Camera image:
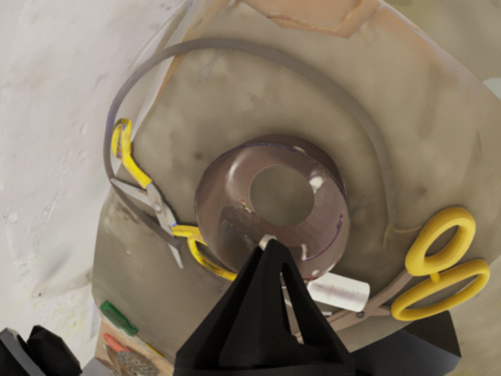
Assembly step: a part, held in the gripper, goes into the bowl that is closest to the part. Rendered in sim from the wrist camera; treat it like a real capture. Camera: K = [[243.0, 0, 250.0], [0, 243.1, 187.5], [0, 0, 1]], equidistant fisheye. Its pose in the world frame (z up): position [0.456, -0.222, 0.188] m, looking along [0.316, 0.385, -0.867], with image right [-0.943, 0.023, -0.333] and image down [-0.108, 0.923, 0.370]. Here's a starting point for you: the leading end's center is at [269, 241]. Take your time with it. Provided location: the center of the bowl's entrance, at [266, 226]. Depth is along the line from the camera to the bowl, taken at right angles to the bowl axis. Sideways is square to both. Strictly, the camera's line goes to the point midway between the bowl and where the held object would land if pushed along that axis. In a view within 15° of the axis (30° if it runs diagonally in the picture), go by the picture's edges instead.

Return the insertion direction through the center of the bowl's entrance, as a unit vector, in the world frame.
[0.00, 0.00, -1.00]
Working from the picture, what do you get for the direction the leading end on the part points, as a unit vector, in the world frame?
[0.00, 0.01, -1.00]
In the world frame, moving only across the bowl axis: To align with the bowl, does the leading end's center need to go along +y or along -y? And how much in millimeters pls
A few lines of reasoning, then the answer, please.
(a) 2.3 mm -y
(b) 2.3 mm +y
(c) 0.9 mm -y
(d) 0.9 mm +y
Move right ≈ -6.3 mm, along [-0.93, 0.37, 0.00]
Move farther from the camera ≈ 0.0 mm, along [0.37, 0.93, 0.00]
y: -6.3 × 0.37 + 0.0 × 0.93 = -2.3 mm
Answer: a
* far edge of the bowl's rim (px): [241, 275]
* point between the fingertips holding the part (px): [271, 247]
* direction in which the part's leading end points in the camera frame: [0.34, -0.36, 0.87]
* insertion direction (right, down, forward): [0.33, -0.37, 0.87]
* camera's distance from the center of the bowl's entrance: 15.4 cm
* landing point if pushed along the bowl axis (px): [275, 230]
